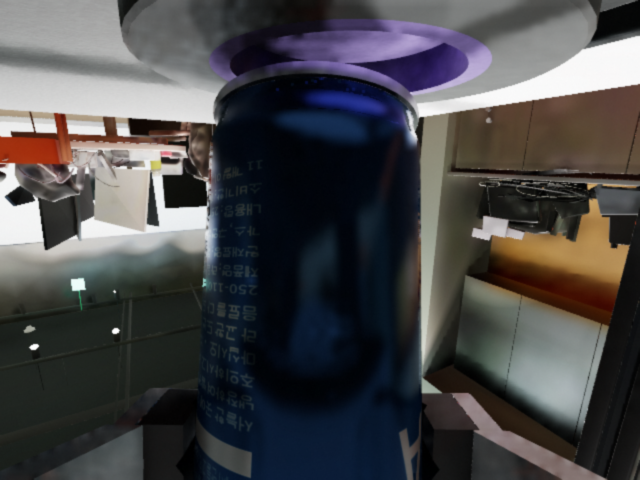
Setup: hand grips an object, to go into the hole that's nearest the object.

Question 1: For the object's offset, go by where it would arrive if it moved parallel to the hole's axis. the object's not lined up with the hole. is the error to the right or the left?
to the left

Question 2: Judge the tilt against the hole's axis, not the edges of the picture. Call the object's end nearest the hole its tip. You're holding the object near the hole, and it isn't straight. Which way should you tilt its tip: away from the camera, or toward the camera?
toward
